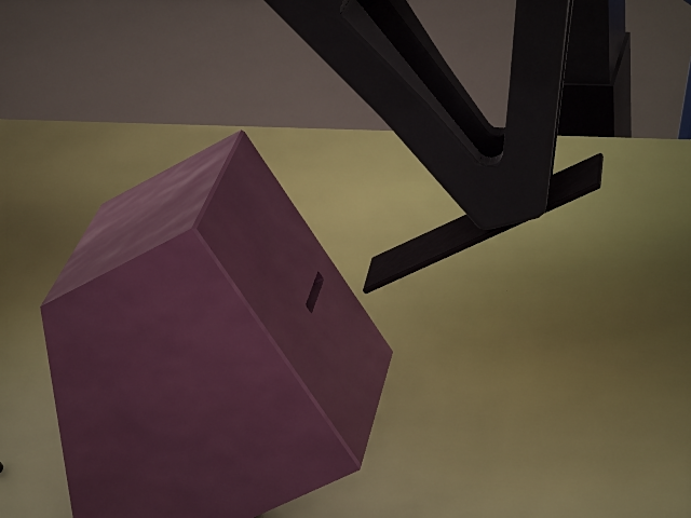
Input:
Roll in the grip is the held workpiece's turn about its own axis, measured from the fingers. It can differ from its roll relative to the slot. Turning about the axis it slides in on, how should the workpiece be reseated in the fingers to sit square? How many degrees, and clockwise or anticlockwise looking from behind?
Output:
6.2 degrees clockwise

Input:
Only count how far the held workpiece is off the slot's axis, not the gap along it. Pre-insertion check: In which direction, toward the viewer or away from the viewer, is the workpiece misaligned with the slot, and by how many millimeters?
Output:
Away from the viewer, 10.9 mm

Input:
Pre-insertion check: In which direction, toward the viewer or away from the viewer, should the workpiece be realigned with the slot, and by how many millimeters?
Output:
Toward the viewer, 10.9 mm

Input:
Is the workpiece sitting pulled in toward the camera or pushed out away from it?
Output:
Pushed out away from the camera, 10.9 mm.
